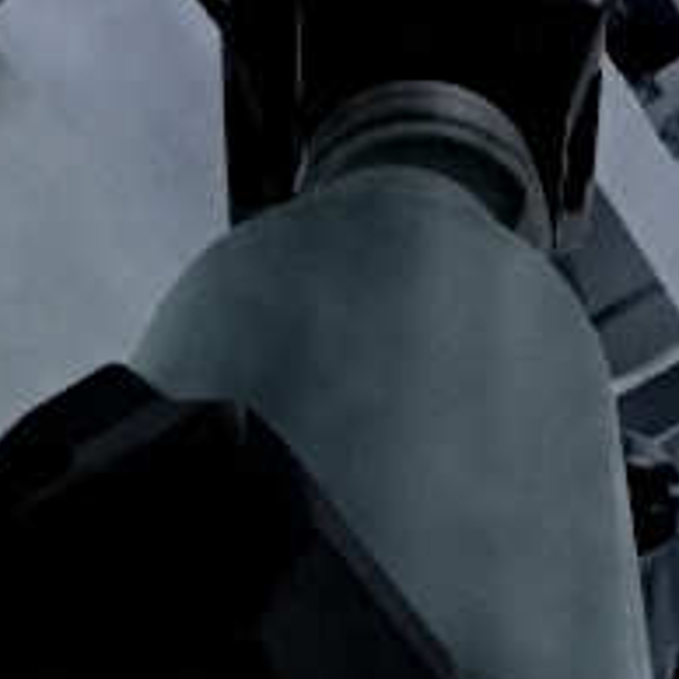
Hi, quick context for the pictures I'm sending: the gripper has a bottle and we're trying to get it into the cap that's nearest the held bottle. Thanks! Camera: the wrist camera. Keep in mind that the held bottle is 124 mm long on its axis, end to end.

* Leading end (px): (396, 269)
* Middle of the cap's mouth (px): (418, 249)
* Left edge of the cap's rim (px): (294, 249)
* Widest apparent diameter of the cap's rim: 245 px
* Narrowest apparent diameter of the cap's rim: 221 px
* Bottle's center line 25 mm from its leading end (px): (385, 340)
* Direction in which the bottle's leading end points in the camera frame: [0.14, -0.44, 0.89]
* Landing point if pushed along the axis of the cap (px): (396, 257)
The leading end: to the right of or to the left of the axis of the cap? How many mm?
4.2 mm left
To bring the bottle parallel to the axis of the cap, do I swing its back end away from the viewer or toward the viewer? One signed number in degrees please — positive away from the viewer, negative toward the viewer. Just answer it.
-2
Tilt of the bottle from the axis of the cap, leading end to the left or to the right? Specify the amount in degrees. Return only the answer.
4° right
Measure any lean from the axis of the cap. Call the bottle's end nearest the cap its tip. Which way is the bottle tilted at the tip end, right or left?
Right
